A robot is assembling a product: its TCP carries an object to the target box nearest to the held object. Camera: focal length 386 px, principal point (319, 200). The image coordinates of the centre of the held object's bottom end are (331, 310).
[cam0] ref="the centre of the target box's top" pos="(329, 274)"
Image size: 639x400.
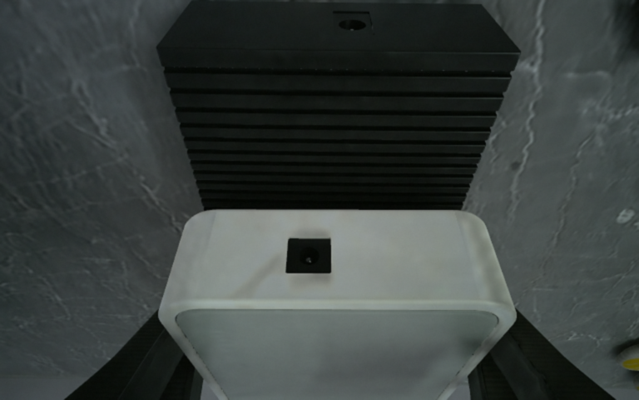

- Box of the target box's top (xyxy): [152, 46, 525, 369]
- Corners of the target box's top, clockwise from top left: (152, 46), (525, 50), (402, 369), (248, 366)
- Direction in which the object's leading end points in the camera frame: [0.01, -0.75, 0.66]
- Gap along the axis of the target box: 6 mm
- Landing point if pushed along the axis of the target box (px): (331, 292)
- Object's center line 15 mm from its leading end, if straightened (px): (331, 357)
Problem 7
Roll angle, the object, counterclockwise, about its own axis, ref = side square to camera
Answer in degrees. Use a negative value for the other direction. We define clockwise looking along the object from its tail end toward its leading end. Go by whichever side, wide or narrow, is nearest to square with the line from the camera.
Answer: -1.1
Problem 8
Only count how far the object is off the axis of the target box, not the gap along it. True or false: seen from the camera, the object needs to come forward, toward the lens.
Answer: True
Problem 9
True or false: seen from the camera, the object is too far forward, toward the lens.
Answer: False
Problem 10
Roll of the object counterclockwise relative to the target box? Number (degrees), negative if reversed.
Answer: 0.8
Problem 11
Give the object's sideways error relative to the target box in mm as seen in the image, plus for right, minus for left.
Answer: +1 mm
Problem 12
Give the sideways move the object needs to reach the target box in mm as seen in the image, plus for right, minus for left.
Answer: -1 mm
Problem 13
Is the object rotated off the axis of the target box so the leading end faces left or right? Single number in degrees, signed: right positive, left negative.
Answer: -0.2
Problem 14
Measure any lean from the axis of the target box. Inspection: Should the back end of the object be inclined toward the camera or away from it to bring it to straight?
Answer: The back end should be inclined 4.3° toward the camera.
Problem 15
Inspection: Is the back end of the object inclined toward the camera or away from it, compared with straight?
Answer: The back end is inclined 4.3° away from the camera.
